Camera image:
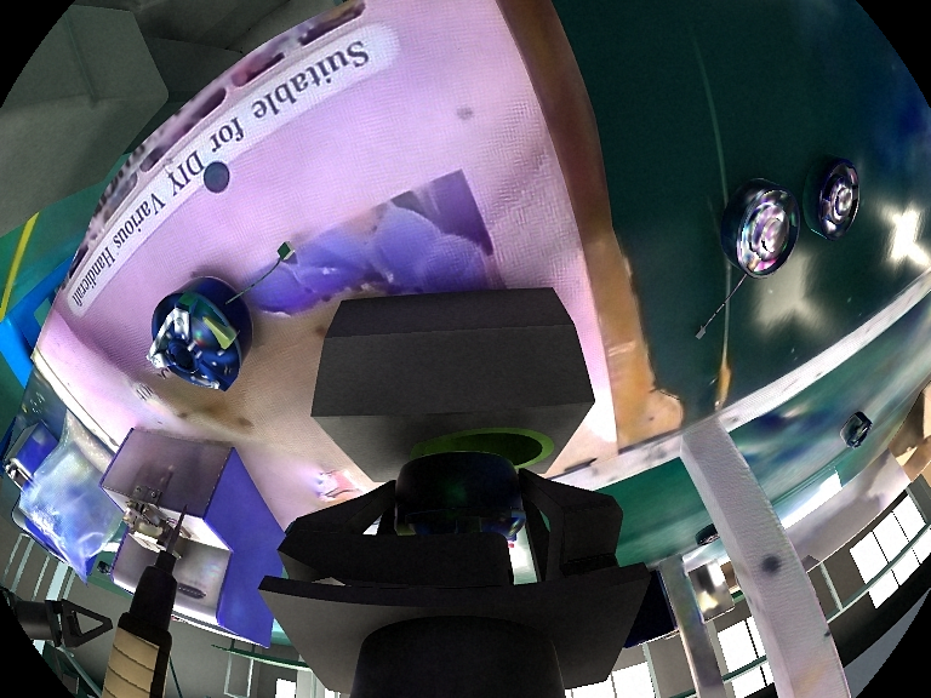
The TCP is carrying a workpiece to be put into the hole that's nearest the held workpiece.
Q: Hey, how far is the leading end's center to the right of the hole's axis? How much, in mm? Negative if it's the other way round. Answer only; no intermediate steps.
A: -14
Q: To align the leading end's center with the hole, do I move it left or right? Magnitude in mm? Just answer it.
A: 14 mm right
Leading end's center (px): [456, 466]
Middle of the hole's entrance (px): [482, 455]
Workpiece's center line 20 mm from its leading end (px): [459, 504]
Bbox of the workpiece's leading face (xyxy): [402, 449, 511, 478]
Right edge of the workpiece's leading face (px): [511, 462]
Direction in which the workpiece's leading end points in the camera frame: [-0.06, -0.83, 0.56]
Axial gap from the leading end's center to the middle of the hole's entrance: 7 mm
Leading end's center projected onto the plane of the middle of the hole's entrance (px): [456, 452]
